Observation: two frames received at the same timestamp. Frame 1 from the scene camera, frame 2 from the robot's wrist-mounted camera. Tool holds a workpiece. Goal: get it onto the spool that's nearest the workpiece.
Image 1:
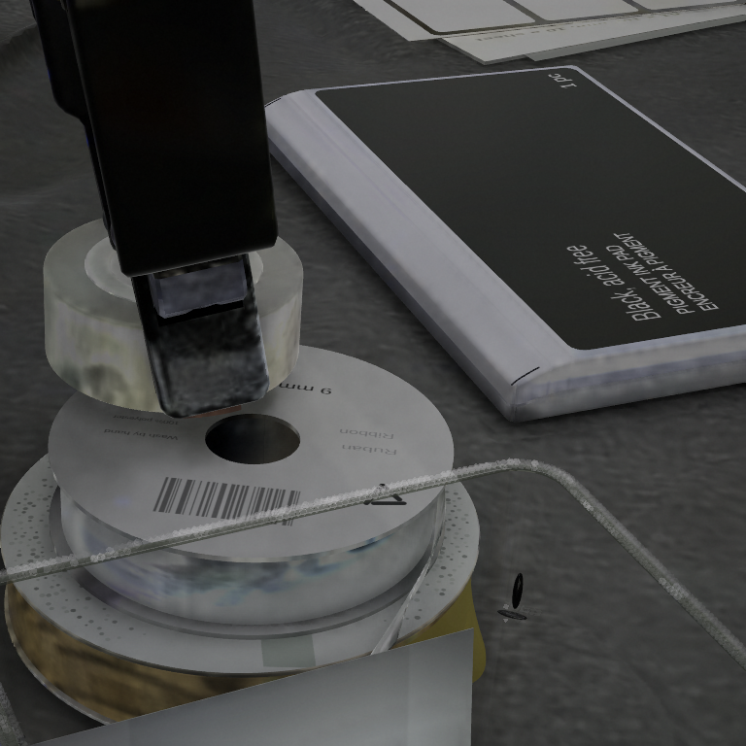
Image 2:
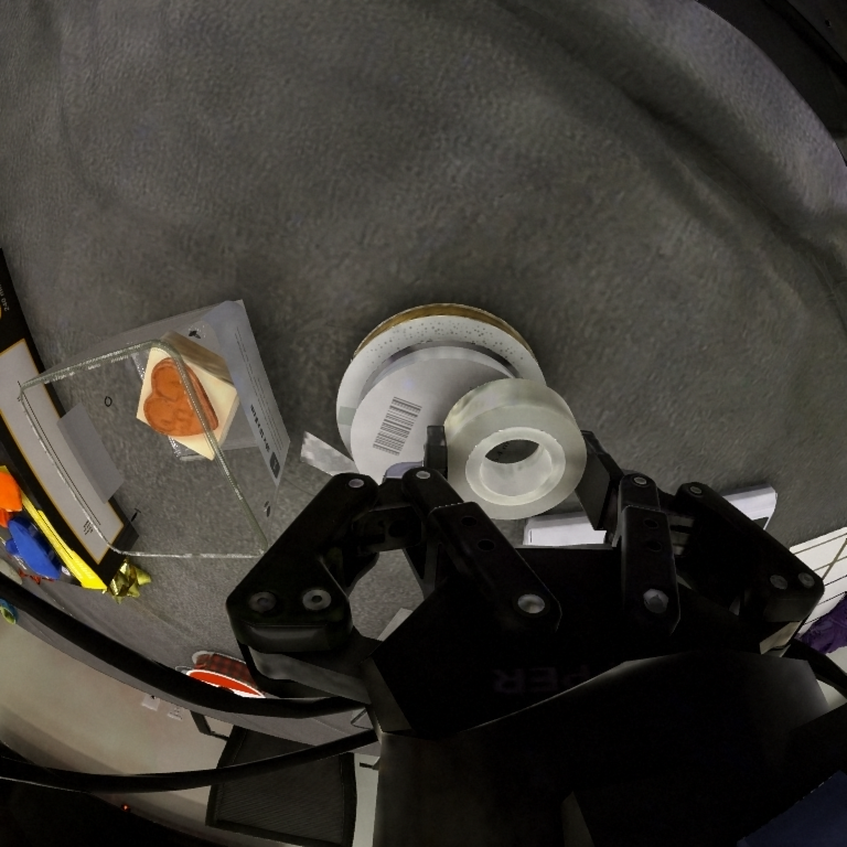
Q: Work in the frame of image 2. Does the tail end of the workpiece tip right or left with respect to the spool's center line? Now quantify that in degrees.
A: left, 1 degree
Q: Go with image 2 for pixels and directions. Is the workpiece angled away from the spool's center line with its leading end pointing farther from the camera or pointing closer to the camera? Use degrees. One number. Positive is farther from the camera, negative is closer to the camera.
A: 0
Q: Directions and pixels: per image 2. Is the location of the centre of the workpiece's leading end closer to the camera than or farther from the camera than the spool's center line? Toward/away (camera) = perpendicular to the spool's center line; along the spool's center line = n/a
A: closer
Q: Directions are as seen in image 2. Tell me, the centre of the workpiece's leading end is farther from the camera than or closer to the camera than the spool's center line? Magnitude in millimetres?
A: closer, 7.6 mm
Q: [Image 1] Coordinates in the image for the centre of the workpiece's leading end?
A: [174, 349]
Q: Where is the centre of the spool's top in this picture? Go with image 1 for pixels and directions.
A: [252, 437]
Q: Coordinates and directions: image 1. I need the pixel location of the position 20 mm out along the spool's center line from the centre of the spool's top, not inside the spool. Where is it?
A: [255, 352]
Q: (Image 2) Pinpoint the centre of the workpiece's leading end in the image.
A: [506, 437]
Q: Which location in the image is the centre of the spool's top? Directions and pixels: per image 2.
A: [446, 447]
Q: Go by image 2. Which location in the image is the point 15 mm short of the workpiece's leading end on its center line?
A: [511, 461]
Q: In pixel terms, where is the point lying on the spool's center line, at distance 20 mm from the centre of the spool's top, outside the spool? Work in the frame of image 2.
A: [447, 478]
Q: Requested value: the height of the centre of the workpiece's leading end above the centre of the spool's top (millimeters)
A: 9.1 mm
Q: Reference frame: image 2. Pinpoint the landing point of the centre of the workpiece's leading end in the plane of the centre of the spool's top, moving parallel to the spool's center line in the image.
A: [503, 425]
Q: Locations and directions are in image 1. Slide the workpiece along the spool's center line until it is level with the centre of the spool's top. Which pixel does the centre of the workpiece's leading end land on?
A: [173, 386]
